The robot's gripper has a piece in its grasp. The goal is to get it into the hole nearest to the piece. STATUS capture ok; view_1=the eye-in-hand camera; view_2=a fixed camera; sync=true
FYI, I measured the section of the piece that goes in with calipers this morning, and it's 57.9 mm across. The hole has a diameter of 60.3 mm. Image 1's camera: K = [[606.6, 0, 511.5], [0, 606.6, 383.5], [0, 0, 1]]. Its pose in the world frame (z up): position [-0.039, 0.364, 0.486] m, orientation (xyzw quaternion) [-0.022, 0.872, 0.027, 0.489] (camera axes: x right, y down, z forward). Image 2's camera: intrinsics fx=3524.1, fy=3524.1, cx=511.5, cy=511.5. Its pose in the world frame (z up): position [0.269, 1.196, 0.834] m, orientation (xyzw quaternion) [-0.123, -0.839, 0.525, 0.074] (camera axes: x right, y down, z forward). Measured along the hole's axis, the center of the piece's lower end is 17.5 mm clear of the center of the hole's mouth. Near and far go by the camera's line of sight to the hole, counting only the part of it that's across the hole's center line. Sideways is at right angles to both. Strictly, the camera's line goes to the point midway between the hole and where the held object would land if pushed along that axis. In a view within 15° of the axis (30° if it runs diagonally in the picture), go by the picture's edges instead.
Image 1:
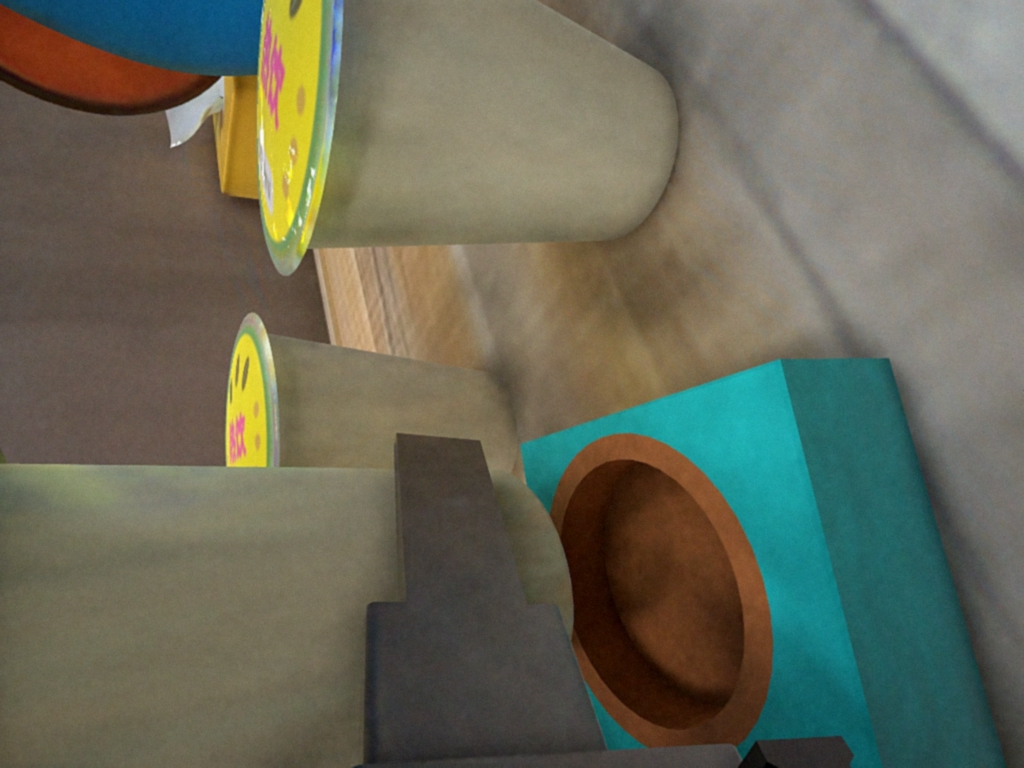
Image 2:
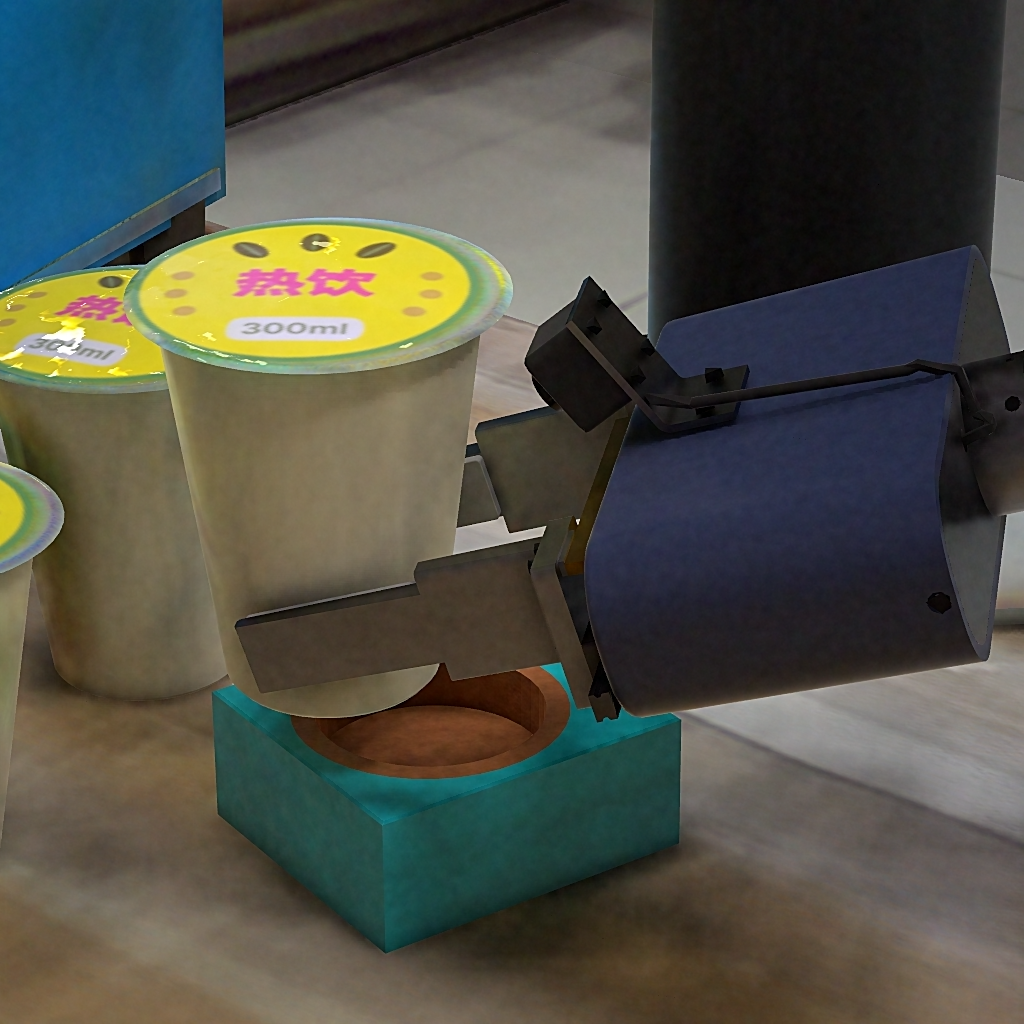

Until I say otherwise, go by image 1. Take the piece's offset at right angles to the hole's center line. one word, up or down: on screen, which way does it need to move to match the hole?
down
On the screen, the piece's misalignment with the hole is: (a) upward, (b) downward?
(a) upward
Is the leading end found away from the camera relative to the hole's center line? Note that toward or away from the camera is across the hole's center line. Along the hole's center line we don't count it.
yes
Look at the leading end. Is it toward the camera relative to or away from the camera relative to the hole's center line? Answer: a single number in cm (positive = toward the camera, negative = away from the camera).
-2.43
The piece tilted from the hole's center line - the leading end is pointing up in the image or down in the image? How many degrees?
1° up
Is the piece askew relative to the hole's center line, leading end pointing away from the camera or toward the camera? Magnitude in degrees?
1° toward
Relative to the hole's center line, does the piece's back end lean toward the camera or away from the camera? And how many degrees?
1° away
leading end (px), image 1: (514, 575)
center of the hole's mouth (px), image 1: (635, 588)
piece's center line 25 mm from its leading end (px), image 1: (423, 597)
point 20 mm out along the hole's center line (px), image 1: (567, 606)
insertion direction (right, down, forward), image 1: [0.85, -0.03, 0.52]
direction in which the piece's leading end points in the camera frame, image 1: [0.86, -0.05, 0.51]
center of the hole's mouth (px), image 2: (430, 708)
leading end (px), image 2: (333, 667)
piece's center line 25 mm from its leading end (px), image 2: (330, 581)
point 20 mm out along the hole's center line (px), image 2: (429, 640)
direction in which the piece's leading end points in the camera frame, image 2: [0.01, 0.89, 0.46]
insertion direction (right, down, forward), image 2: [0.01, 0.90, 0.44]
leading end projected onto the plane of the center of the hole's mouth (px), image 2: (335, 726)
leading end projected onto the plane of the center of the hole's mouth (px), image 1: (568, 563)
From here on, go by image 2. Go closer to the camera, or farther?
Farther.
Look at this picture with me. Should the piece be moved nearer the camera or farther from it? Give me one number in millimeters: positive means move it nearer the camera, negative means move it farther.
-8.5 mm
